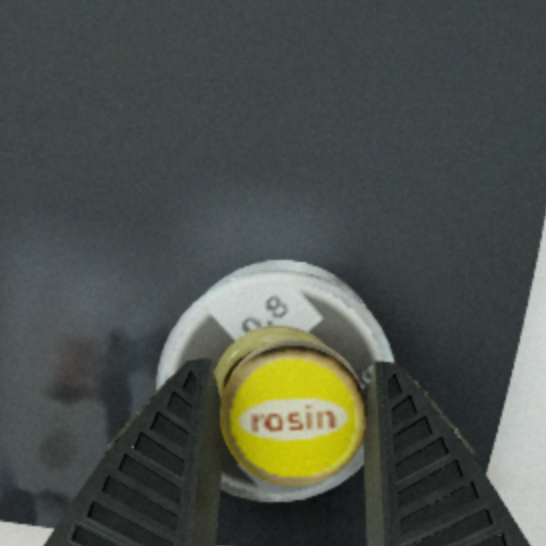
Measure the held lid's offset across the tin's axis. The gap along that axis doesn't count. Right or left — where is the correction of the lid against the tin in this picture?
Left
